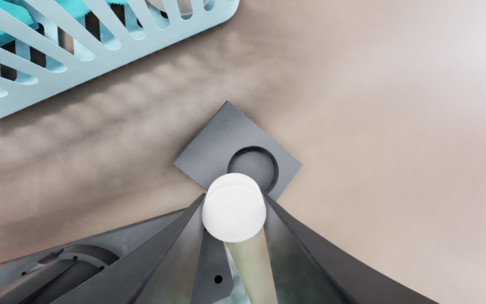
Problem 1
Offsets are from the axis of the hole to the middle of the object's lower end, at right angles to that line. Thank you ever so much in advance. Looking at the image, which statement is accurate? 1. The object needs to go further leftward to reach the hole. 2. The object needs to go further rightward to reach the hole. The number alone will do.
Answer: 2

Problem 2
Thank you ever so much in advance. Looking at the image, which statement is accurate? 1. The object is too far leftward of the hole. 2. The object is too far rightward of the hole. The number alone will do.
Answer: 1

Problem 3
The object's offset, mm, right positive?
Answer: -16 mm

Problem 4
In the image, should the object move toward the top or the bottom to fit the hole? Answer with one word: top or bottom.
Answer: top

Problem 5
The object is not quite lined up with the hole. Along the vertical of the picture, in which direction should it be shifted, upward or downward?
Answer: Upward

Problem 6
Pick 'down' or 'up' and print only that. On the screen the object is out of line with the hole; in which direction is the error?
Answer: down

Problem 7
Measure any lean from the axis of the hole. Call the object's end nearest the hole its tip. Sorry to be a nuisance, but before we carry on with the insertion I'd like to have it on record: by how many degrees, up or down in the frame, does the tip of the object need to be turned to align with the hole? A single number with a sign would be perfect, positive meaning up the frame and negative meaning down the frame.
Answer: -16°

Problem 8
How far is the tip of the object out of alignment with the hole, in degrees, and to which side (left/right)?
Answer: 4 degrees, right

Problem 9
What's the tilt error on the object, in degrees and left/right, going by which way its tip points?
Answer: 4° right

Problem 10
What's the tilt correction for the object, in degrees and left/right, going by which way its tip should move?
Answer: 4° left
